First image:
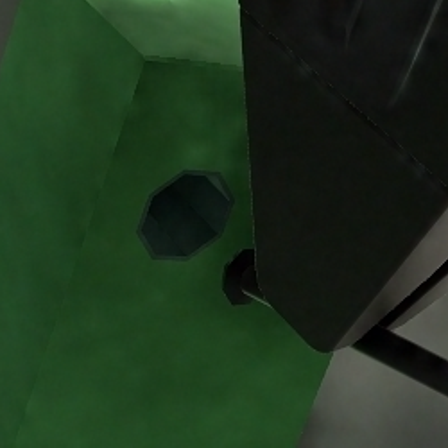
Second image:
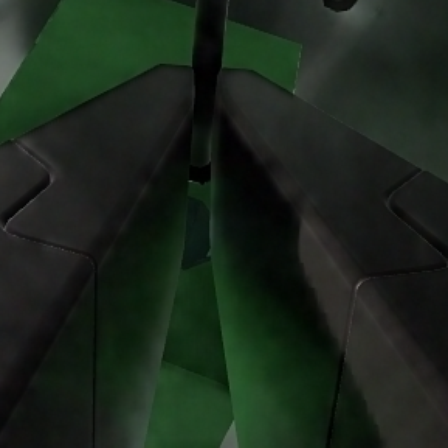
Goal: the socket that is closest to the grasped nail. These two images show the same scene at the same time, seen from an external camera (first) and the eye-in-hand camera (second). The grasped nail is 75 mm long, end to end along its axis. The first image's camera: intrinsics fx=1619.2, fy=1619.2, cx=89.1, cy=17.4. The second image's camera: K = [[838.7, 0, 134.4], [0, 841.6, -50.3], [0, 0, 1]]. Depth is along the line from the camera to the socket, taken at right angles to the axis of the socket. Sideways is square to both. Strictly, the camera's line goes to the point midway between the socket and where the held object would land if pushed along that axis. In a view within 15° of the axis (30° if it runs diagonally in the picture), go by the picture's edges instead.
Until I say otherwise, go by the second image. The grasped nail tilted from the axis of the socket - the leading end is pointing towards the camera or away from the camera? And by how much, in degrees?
away, 13 deg
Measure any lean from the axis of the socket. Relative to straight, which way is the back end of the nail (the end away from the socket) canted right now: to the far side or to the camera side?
Camera side
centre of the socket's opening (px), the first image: (186, 216)
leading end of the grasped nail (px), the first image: (240, 274)
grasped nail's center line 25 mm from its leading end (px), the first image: (416, 362)
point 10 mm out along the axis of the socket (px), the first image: (229, 263)
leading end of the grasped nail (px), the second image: (197, 163)
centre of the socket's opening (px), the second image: (176, 227)
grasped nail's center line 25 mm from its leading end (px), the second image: (210, 27)
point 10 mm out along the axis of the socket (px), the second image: (195, 176)
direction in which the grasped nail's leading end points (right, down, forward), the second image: [0.00, 0.73, 0.68]
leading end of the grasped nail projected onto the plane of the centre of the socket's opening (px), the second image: (174, 226)
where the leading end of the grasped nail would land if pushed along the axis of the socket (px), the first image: (187, 216)
